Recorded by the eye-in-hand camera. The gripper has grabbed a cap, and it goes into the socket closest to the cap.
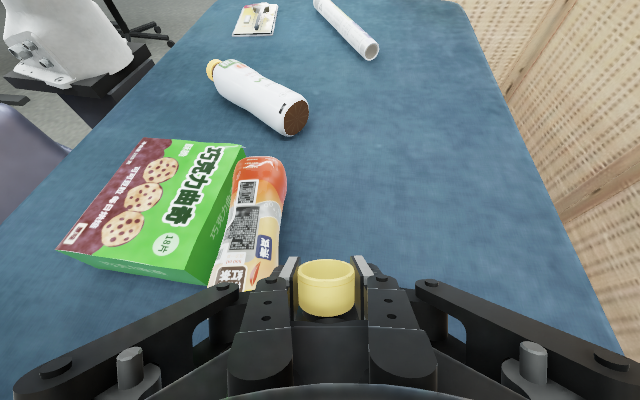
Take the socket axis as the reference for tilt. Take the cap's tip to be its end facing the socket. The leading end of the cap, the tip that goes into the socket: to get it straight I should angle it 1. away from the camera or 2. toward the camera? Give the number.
2

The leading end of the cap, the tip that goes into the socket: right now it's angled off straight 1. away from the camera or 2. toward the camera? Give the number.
1

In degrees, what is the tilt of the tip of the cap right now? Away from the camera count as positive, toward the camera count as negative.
+6.3°

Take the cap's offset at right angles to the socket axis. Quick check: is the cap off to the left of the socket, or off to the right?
It's off to the left.

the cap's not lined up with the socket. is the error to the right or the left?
to the left
